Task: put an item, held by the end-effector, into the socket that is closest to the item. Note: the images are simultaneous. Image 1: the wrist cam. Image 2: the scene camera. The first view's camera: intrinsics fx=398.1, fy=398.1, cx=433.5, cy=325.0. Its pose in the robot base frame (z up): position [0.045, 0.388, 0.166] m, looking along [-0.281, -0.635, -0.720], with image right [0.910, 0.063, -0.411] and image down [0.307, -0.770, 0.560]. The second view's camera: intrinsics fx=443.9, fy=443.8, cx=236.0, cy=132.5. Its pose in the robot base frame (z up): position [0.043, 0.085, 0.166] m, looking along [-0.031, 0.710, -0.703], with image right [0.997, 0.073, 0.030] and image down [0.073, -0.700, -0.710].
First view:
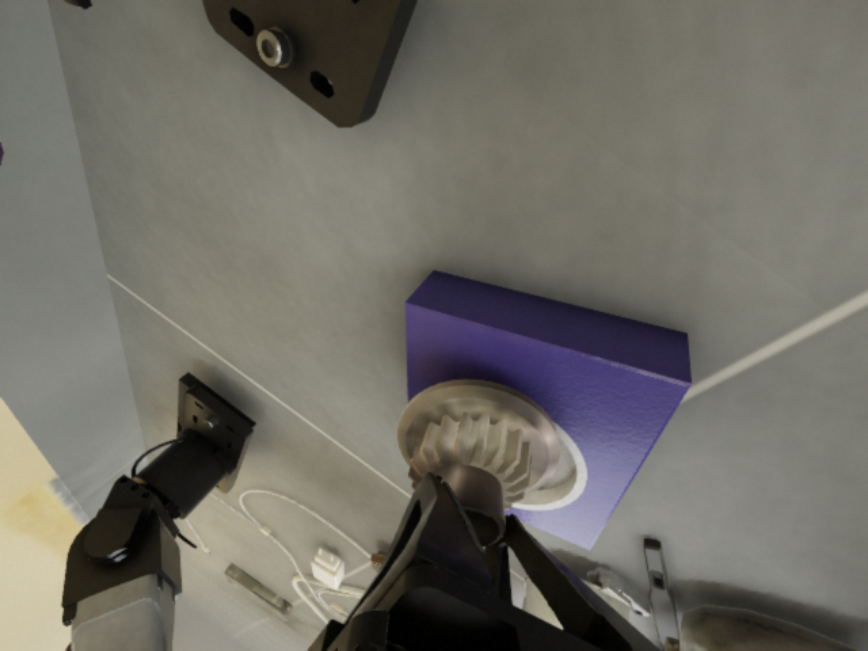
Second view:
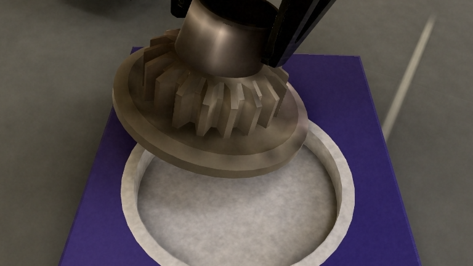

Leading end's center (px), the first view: [476, 440]
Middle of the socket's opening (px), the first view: [500, 456]
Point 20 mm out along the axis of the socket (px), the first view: [489, 487]
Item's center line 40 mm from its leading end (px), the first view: [466, 515]
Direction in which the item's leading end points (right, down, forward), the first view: [0.19, -0.54, 0.82]
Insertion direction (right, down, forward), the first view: [0.41, -0.56, 0.72]
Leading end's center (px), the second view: [211, 106]
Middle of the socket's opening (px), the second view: [238, 175]
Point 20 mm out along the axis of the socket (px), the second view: [240, 139]
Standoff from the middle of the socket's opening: 13.2 mm
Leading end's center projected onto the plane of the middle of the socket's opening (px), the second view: [212, 129]
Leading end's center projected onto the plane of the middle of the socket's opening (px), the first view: [485, 420]
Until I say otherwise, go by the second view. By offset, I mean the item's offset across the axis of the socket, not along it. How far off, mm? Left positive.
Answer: 11.0 mm
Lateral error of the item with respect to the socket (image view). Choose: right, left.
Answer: Left
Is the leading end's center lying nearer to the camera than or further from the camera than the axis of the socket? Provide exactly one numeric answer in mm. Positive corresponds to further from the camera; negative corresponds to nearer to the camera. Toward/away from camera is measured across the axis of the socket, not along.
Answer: +25.2
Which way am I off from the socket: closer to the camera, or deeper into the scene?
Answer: Deeper into the scene.
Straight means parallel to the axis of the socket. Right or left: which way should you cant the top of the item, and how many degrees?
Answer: Left, 13 degrees
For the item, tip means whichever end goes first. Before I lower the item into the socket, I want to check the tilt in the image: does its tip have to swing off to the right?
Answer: Yes
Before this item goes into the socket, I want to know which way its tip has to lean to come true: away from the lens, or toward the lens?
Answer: Away from the lens
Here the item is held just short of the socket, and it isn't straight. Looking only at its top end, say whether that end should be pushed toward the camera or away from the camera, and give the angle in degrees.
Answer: Toward the camera, 4°
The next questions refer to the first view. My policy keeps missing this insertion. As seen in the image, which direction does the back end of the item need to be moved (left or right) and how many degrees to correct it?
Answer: Left, 12 degrees
